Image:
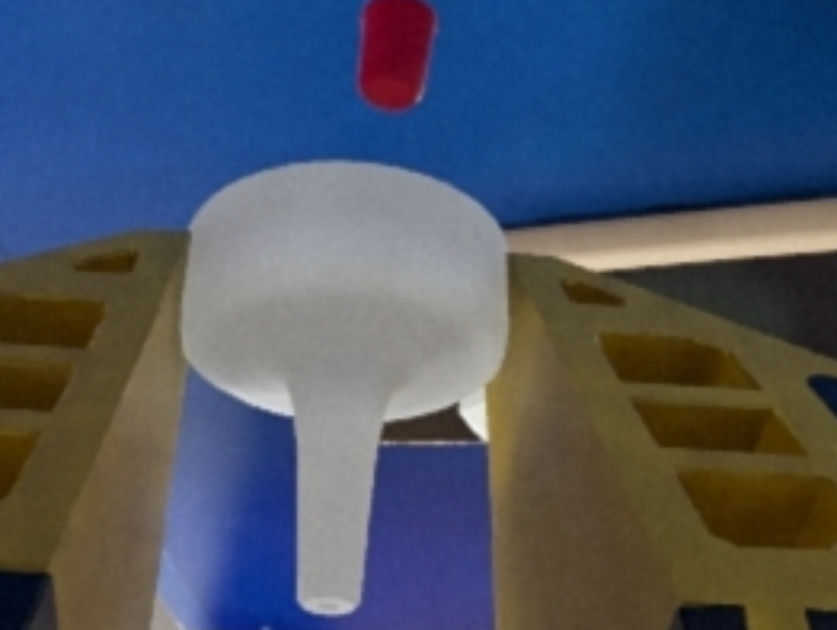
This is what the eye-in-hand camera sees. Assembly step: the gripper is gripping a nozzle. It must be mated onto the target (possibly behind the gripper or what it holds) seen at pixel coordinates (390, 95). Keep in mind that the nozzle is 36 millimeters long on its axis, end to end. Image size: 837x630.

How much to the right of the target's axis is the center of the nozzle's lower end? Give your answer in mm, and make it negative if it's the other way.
-2
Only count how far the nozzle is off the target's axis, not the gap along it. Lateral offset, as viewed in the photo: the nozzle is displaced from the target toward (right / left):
Left
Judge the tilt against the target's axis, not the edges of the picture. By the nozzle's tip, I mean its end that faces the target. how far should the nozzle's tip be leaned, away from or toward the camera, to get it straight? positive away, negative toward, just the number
-5°
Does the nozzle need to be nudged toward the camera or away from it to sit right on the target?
Away from it
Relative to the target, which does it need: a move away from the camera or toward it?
away
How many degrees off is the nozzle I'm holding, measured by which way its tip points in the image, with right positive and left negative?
-4°
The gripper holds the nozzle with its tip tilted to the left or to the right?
The tip is tilted to the left.
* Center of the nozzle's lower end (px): [347, 255]
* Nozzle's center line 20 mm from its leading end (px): [337, 438]
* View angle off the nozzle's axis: 58 degrees
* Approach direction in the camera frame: [0.10, -0.90, 0.43]
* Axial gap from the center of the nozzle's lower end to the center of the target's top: 21 mm
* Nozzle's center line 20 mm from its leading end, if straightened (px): [323, 443]
